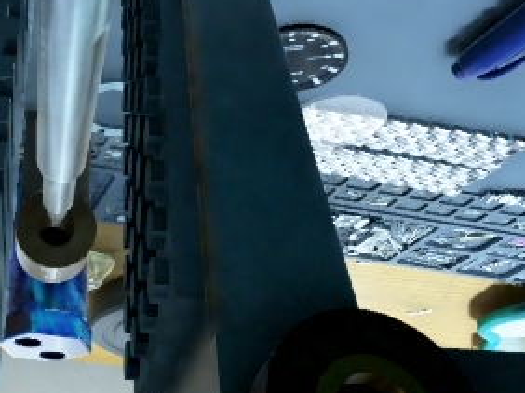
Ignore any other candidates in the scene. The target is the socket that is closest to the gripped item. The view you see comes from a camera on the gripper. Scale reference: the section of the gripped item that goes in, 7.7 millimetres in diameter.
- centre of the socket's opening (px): [56, 227]
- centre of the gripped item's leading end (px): [56, 220]
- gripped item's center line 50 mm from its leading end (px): [62, 153]
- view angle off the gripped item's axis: 16.6 deg
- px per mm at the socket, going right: 3.6

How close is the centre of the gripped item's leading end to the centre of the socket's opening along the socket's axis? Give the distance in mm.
Unclear from nearly end-on: about 0 to 18 mm. A side view would help.

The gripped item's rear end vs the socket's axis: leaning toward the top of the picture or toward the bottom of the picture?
up

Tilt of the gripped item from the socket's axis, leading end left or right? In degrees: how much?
right, 0.8 deg

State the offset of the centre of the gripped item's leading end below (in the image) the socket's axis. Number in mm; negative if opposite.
-1.5

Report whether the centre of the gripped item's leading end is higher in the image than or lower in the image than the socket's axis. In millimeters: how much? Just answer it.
higher, 1.5 mm
